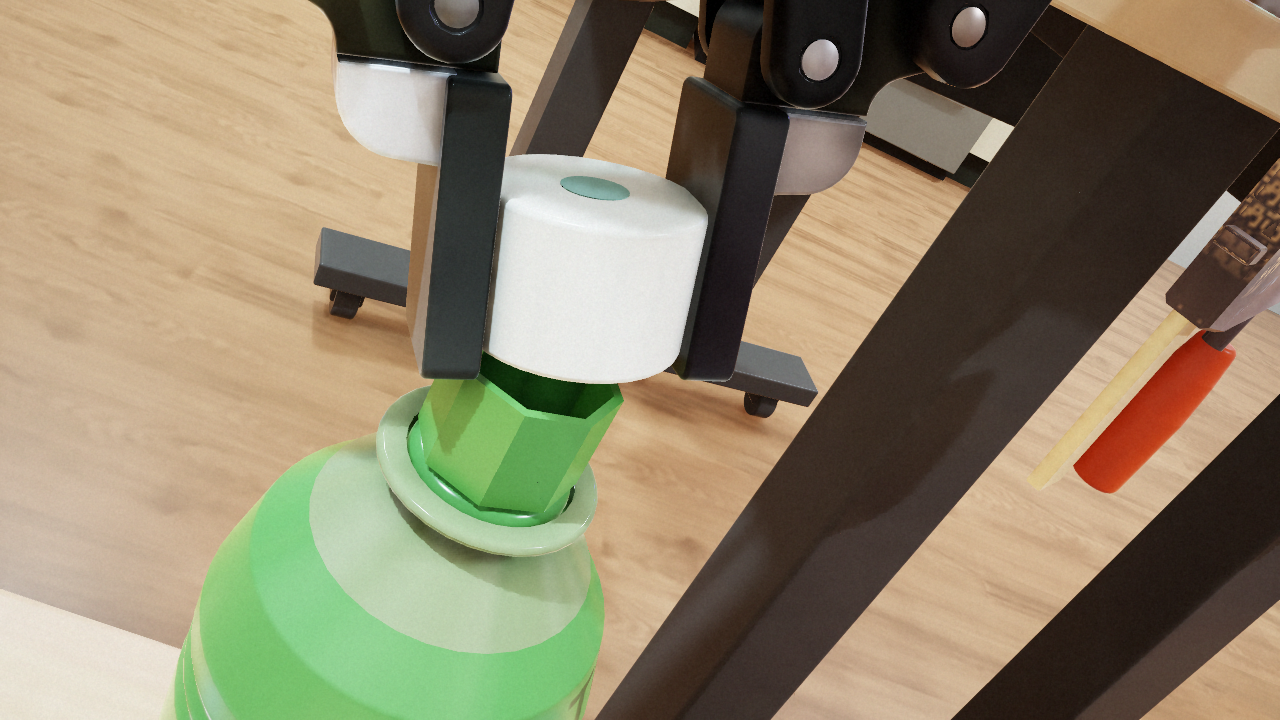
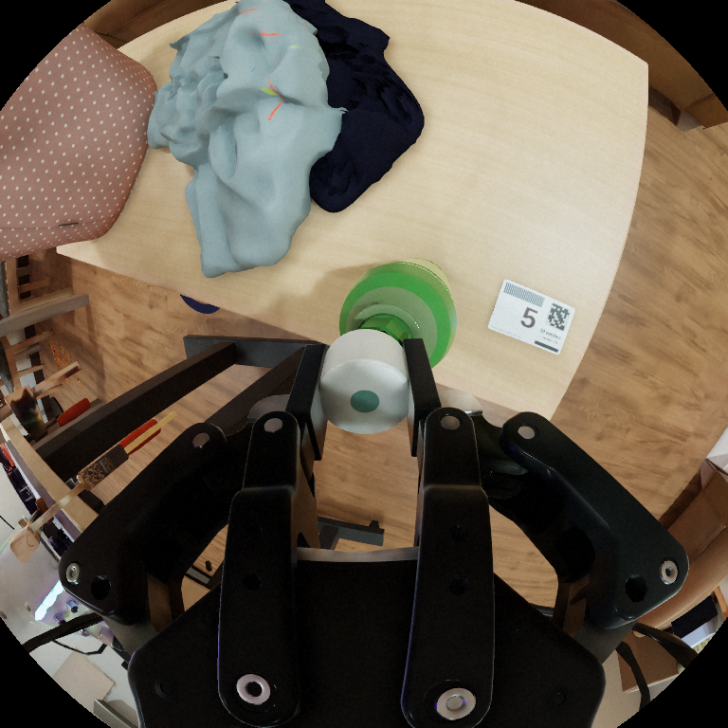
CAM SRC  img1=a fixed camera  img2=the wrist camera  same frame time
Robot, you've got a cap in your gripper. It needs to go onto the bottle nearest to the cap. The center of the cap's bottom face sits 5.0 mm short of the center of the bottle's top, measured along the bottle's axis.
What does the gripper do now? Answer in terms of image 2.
Tilt the cap's rear end 13° to the left and 11° toward the top of the picture, pivoting on its leading end. Move the cap 2 mm to the right and 2 mm toward the top of the picture. Then slide it straight on.
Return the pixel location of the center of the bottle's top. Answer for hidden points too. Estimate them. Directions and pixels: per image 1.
[541, 363]
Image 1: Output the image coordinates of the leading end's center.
[570, 333]
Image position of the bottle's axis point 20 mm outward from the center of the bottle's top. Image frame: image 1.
[601, 246]
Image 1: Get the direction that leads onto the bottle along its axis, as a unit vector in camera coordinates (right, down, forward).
[-0.43, 0.75, 0.51]
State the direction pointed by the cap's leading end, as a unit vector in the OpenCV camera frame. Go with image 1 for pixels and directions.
[-0.18, 0.89, 0.43]
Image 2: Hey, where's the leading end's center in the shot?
[366, 365]
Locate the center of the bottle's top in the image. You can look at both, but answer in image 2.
[375, 357]
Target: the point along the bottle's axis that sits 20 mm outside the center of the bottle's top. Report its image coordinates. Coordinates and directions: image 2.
[361, 378]
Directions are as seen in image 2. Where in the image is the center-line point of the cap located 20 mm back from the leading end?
[364, 400]
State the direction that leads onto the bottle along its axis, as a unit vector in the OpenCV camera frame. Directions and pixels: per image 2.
[0.25, -0.35, 0.90]
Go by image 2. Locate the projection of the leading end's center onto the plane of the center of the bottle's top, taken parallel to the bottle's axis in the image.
[369, 360]
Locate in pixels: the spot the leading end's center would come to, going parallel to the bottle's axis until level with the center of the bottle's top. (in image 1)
[556, 360]
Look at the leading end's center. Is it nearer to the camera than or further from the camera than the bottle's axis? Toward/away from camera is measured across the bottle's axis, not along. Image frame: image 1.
Further
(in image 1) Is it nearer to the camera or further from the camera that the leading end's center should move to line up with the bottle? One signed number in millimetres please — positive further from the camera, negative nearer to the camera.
-2
